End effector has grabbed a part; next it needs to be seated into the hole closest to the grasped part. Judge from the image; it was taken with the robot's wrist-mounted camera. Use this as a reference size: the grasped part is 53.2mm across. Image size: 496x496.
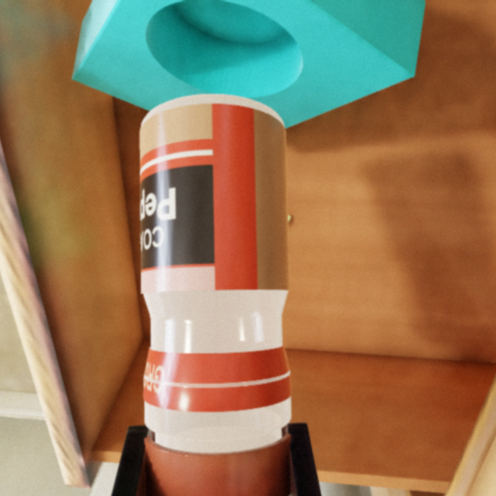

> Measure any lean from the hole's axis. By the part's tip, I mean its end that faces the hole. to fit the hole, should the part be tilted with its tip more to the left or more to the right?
right

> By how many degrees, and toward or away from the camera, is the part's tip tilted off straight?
2 degrees, away from the camera.

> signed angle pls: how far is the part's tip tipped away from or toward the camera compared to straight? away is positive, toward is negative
+2°

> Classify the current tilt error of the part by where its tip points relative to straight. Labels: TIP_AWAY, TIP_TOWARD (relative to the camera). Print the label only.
TIP_AWAY

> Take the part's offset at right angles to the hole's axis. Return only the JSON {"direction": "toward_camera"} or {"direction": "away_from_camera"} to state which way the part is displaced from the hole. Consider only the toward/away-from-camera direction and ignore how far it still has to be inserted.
{"direction": "away_from_camera"}
